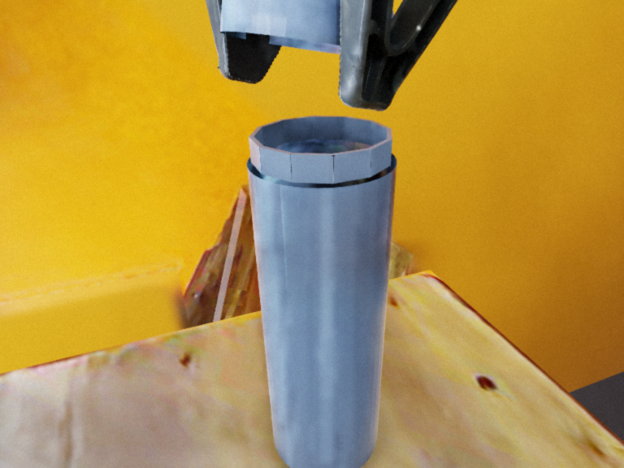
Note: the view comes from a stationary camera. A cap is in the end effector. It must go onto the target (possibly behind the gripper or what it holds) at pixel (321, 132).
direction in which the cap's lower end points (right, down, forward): [-0.14, 0.93, 0.34]
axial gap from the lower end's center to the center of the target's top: 23.8 mm
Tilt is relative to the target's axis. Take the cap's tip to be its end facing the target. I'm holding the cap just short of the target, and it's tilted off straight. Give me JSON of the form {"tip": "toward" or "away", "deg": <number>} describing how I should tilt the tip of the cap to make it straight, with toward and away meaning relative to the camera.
{"tip": "away", "deg": 9}
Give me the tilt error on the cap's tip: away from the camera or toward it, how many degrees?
Toward the camera, 9°
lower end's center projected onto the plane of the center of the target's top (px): (308, 134)
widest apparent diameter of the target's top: 143 px
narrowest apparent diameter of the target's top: 39 px
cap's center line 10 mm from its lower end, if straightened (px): (305, 3)
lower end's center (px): (306, 46)
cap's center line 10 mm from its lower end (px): (311, 4)
